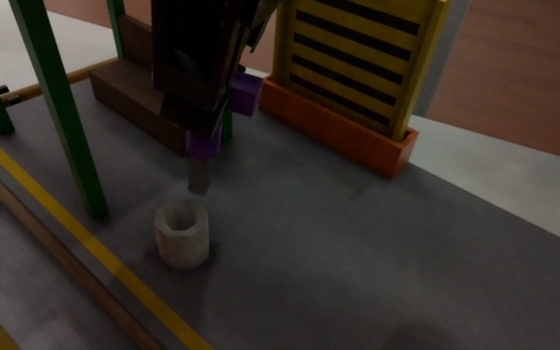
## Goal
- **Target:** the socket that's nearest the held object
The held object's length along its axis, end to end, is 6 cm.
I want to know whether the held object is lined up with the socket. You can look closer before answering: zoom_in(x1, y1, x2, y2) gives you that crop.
zoom_in(120, 130, 240, 250)
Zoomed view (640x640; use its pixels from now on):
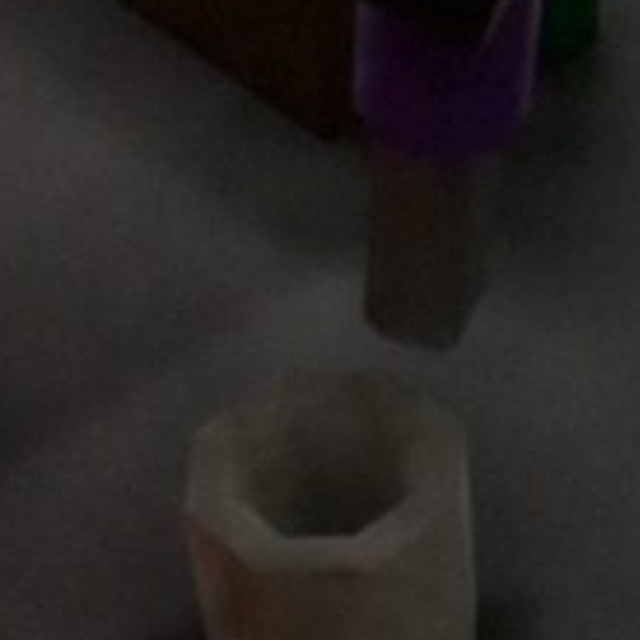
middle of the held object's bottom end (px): (423, 324)
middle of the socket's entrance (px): (326, 464)
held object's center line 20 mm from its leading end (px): (438, 147)
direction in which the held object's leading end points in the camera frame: [-0.20, 0.70, 0.68]
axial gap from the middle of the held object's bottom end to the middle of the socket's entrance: 7.9 mm
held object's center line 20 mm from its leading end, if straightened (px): (408, 138)
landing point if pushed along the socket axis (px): (429, 390)
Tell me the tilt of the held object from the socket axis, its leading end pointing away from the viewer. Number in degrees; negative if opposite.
4
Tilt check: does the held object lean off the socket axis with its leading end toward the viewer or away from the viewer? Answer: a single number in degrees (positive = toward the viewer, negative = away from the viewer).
-4
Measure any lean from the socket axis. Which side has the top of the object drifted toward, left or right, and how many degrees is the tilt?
Right, 6°
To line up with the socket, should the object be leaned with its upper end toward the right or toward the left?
Its upper end should be leaned toward the left.
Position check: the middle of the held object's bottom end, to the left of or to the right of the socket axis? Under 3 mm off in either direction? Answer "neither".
right
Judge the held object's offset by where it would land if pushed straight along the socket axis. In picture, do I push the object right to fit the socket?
No
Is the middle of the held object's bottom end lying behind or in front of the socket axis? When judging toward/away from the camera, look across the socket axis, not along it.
behind
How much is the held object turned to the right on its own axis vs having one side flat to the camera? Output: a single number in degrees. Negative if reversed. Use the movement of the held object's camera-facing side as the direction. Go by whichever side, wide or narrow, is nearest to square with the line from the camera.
-16
